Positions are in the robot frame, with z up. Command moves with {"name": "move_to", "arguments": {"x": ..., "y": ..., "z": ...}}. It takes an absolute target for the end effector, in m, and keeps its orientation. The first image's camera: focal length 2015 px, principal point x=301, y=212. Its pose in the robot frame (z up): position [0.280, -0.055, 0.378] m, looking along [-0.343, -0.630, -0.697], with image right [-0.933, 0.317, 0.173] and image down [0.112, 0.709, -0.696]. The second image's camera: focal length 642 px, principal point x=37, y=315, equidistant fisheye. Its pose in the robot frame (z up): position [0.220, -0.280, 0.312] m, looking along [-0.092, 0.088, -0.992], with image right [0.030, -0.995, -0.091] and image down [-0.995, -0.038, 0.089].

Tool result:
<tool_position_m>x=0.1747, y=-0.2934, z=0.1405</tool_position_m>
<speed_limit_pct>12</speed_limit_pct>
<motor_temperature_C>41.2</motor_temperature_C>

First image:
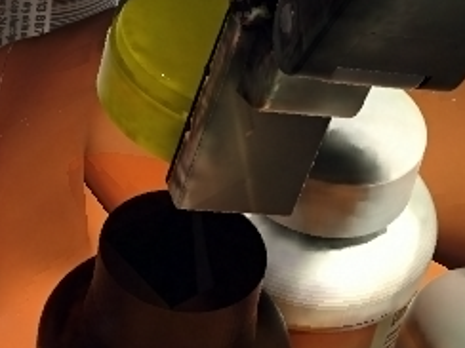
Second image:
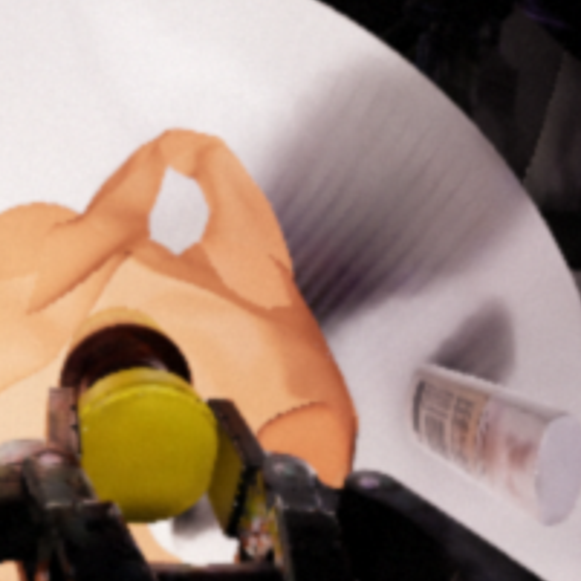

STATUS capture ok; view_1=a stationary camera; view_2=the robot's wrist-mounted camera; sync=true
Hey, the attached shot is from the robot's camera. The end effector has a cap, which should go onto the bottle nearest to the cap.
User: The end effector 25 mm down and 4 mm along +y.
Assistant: {"name": "move_to", "arguments": {"x": 0.1747, "y": -0.2894, "z": 0.1155}}

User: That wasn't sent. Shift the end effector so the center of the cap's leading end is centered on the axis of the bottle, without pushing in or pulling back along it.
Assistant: {"name": "move_to", "arguments": {"x": 0.1746, "y": -0.2927, "z": 0.1405}}
